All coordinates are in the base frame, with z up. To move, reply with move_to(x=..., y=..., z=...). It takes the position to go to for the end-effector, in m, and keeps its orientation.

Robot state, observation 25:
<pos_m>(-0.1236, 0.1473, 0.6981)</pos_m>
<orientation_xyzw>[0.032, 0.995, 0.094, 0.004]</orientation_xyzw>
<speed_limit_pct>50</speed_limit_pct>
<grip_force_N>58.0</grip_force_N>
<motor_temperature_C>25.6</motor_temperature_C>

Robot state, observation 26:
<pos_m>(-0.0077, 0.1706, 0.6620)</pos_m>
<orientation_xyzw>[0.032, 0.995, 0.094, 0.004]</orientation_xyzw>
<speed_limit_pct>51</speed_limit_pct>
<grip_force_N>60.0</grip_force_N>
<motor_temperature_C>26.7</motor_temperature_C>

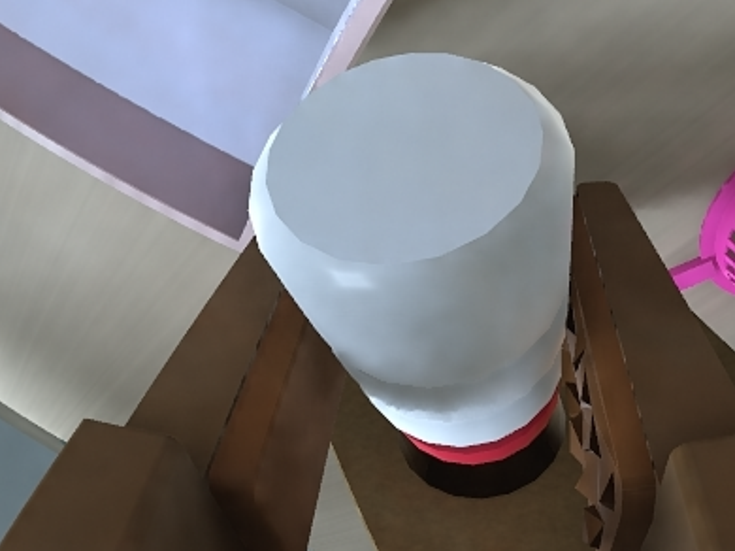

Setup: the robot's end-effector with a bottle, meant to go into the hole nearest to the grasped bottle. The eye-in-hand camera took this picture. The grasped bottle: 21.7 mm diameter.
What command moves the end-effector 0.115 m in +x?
move_to(x=0.1073, y=0.1706, z=0.6620)
